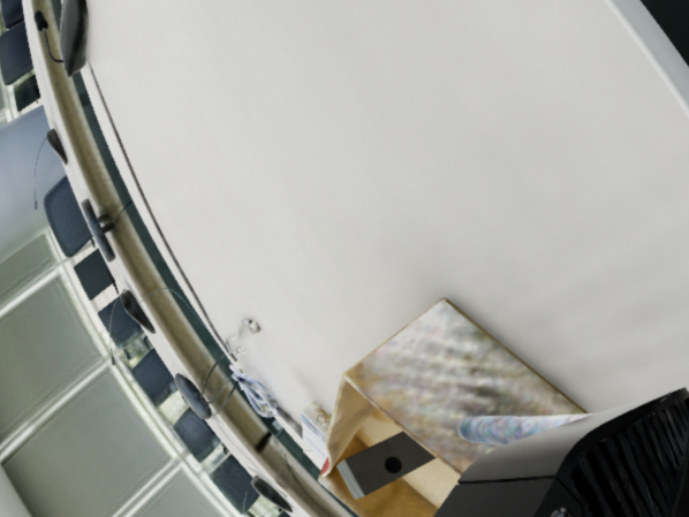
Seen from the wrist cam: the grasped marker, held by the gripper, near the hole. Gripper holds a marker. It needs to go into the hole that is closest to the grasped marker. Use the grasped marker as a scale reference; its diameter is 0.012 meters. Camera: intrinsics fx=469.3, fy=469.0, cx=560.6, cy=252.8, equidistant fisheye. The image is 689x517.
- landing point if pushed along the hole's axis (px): [391, 467]

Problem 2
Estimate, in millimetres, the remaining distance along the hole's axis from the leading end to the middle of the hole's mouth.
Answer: Can't tell exactly at this size: roughly 120 to 156 mm. A closer look would settle it.
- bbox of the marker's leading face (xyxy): [456, 417, 477, 440]
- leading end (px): [467, 429]

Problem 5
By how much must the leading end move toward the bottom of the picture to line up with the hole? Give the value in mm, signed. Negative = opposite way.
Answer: -1.1

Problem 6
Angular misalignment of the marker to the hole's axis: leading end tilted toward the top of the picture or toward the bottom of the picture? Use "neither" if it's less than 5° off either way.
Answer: up

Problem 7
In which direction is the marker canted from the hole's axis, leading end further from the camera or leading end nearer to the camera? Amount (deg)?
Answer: 6° further

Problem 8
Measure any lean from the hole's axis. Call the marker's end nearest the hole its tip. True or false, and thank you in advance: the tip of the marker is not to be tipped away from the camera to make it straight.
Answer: True
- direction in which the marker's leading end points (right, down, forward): [-0.57, 0.30, 0.76]
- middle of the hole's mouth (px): [393, 465]
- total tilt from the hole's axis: 13°
